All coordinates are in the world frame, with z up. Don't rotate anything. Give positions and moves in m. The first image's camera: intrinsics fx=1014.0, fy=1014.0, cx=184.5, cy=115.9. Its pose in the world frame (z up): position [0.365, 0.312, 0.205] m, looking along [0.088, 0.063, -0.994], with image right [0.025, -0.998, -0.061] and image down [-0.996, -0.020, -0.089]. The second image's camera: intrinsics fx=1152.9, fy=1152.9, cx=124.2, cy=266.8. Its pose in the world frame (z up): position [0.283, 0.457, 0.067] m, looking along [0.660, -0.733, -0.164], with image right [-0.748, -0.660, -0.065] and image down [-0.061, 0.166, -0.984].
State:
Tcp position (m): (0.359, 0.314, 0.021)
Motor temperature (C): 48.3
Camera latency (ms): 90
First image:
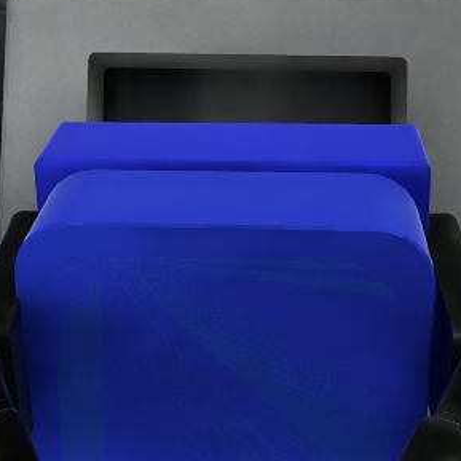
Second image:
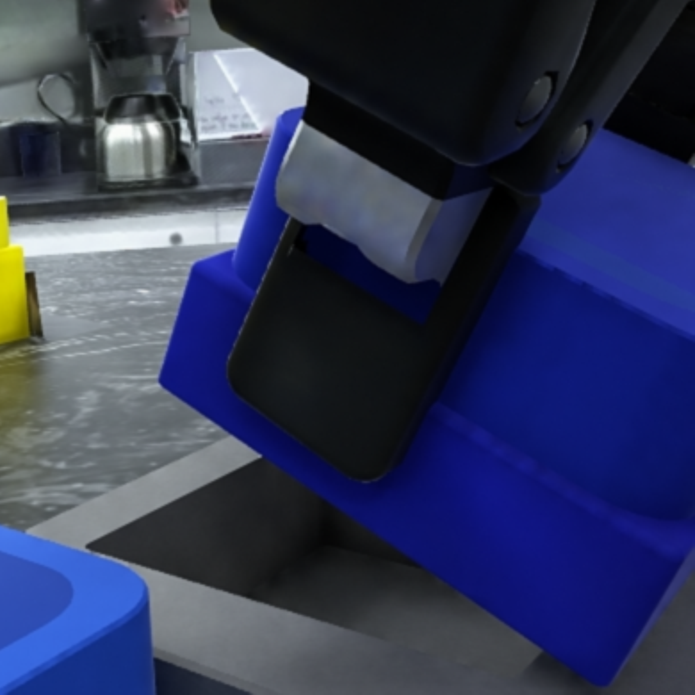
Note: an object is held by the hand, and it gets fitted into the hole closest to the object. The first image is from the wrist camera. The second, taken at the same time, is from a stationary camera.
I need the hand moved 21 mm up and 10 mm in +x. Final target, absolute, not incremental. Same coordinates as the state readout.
(0.369, 0.314, 0.042)

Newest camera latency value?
90 ms

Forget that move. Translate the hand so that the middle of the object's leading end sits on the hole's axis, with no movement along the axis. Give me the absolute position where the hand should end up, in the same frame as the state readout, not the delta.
(0.372, 0.313, 0.021)
